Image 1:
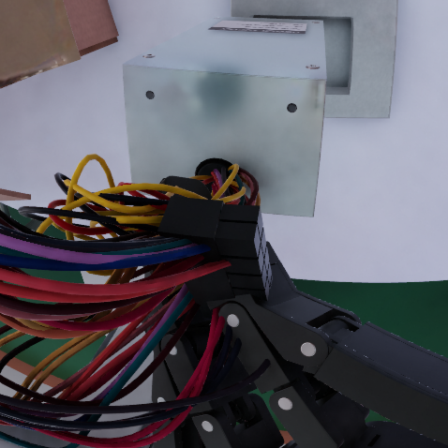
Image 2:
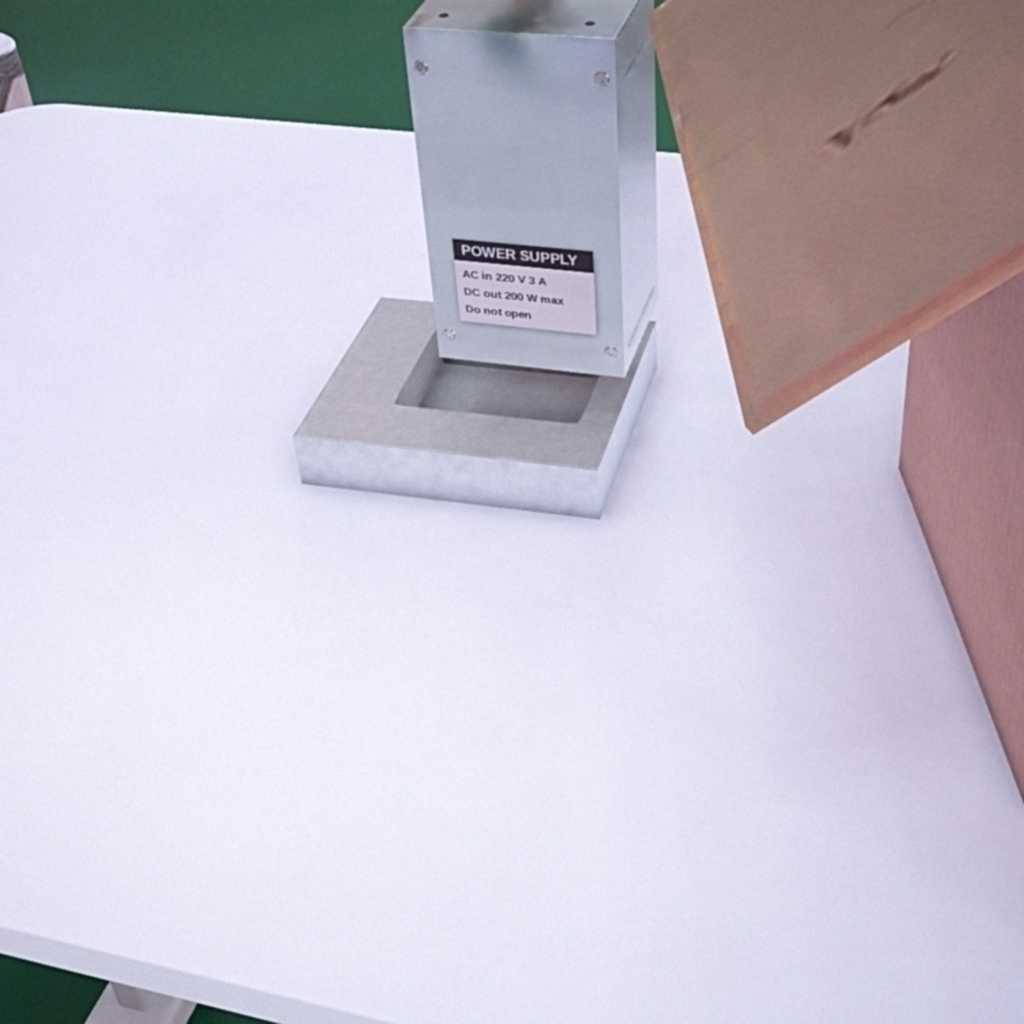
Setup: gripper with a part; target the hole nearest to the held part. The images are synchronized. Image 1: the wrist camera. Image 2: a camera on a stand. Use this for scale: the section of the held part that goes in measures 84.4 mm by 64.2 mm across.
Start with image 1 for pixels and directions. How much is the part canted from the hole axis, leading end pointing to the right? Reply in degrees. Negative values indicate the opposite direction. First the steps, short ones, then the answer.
Leading end at (267, 59)
50 mm back along its center line: (256, 77)
If it were straight, that would be at (257, 77)
The difference has a component of 0.5 px to the left
At about 1.54 px/mm, that's 0.5 / 1.54 = 0.3 mm
Its rear end leans asin(0.3 / 50) = 0° that way
Answer: 0
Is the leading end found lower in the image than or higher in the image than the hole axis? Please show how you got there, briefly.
Leading end at (267, 59), hole at (300, 55)
Gap along the axis ≈ 28.9 mm
Pushed straight in, it lands at (271, 50)
Its miss has a component of 3.8 px toward the top of the picture
Scale that way ≈ 1.17 px/mm
Offset = 3.8 / 1.17 = 3.2 mm
Answer: higher
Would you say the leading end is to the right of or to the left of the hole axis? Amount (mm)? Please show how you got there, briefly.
Leading end at (267, 59), hole at (300, 55)
Gap along the axis ≈ 28.9 mm
Pushed straight in, it lands at (271, 50)
Its miss has a component of 29.2 px to the left
Scale that way ≈ 1.19 px/mm
Offset = 29.2 / 1.19 = 24.5 mm
Answer: left, 24.5 mm
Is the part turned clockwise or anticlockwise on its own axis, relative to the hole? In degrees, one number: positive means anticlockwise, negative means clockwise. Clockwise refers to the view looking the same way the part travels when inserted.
-1
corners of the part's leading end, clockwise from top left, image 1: (214, 16), (323, 20), (318, 101), (214, 94)
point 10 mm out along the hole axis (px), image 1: (299, 58)
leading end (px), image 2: (550, 327)
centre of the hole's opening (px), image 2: (504, 372)
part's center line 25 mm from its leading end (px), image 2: (547, 279)
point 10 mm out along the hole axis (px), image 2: (503, 354)
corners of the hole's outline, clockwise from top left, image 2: (437, 325), (613, 341), (579, 424), (392, 404)
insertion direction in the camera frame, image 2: [0.07, 0.78, 0.62]
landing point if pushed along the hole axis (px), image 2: (554, 381)
